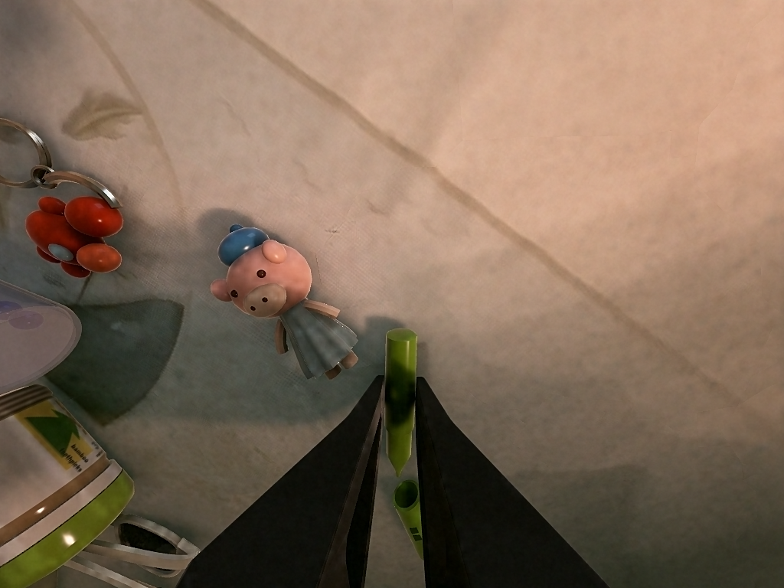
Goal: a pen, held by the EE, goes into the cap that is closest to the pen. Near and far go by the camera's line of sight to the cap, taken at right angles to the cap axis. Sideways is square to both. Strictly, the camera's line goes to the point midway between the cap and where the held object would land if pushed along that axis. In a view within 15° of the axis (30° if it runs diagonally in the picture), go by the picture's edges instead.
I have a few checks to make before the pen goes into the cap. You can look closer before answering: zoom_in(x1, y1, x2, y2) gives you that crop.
zoom_in(340, 430, 450, 540)
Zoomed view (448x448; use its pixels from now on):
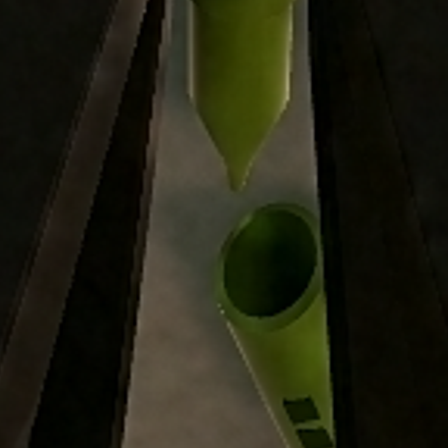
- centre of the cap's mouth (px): (269, 261)
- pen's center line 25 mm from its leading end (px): (240, 16)
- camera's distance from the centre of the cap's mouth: 16.1 cm
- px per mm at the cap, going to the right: 8.5
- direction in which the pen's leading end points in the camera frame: [-0.01, 0.97, 0.24]
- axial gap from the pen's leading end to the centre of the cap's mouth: 13 mm
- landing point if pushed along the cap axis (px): (271, 262)
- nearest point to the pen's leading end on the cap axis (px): (234, 185)

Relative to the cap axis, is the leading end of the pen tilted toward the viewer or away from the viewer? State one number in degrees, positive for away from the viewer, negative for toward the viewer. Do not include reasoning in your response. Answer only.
10
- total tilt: 22°
